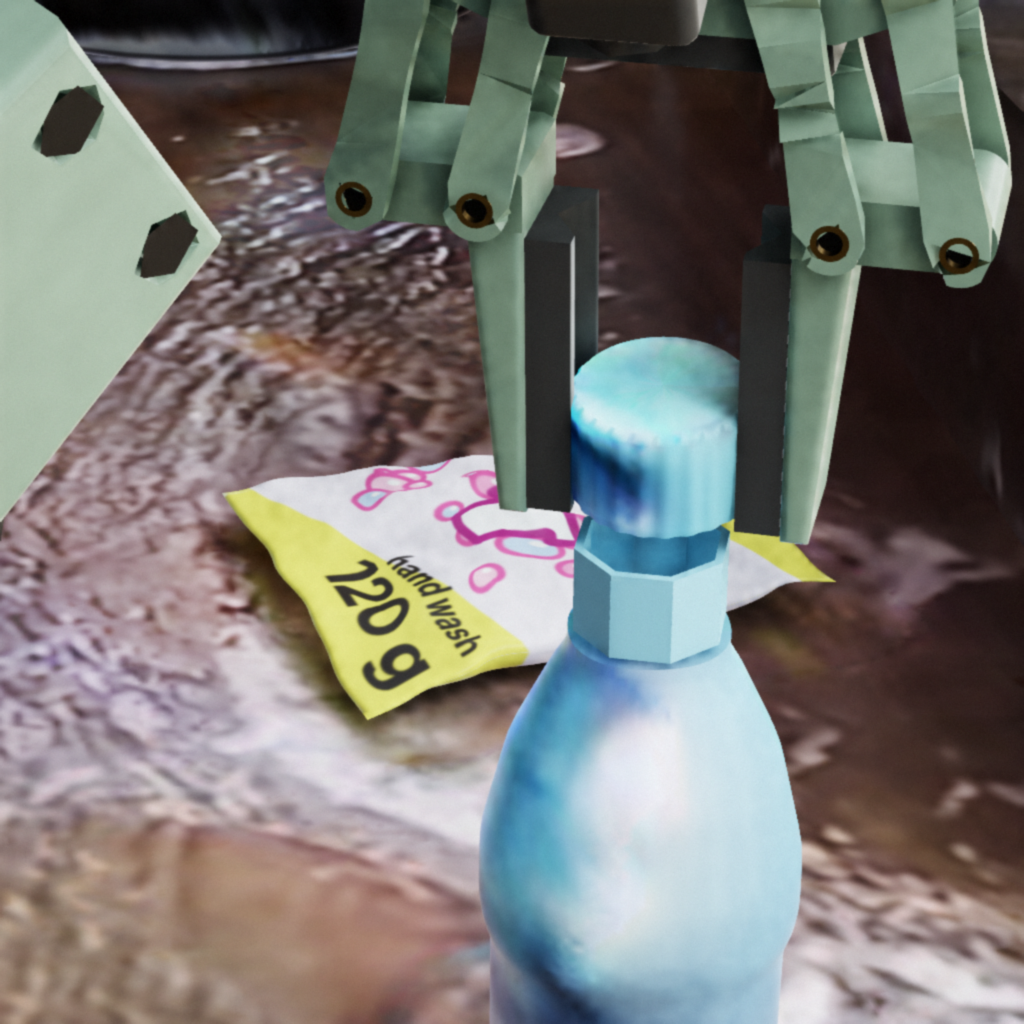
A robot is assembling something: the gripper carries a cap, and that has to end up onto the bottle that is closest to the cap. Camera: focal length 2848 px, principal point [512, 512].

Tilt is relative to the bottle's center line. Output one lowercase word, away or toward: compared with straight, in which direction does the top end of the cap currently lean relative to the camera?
toward
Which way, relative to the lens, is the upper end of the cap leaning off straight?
Toward the lens
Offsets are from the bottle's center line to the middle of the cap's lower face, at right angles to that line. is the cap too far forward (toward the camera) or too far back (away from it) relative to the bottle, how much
too far back, 8.2 mm
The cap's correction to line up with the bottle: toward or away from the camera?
Toward
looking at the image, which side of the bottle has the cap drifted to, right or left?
right
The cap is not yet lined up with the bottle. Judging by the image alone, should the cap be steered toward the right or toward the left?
Toward the left
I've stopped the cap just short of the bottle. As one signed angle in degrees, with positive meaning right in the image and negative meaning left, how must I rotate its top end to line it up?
2°
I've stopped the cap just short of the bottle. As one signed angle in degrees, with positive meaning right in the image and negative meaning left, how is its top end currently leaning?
-2°
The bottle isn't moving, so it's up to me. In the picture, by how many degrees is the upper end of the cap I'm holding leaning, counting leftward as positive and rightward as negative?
2°
